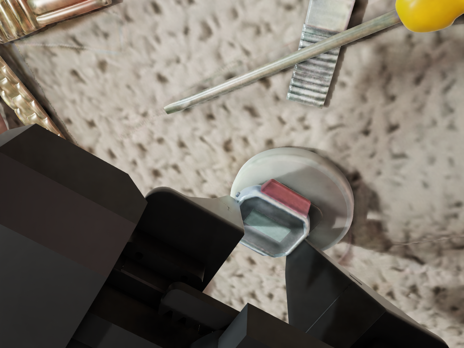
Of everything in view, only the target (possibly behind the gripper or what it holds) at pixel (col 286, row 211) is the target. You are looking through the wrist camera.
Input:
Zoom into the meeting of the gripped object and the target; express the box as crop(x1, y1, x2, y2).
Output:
crop(200, 120, 370, 290)
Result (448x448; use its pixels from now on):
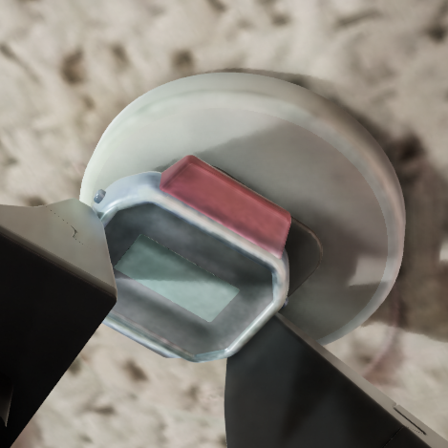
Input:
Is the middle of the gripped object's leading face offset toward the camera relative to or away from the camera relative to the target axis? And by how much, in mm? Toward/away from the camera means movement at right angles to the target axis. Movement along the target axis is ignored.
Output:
Away, 2 mm
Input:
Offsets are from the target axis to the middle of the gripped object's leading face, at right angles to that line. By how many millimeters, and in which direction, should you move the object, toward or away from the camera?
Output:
2 mm toward the camera
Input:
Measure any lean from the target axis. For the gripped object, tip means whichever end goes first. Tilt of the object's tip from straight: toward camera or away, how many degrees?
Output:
Away, 2°
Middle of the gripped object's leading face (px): (177, 256)
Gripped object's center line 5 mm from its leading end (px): (175, 274)
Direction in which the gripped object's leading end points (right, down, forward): [0.15, -0.53, 0.83]
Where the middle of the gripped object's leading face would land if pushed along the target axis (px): (183, 238)
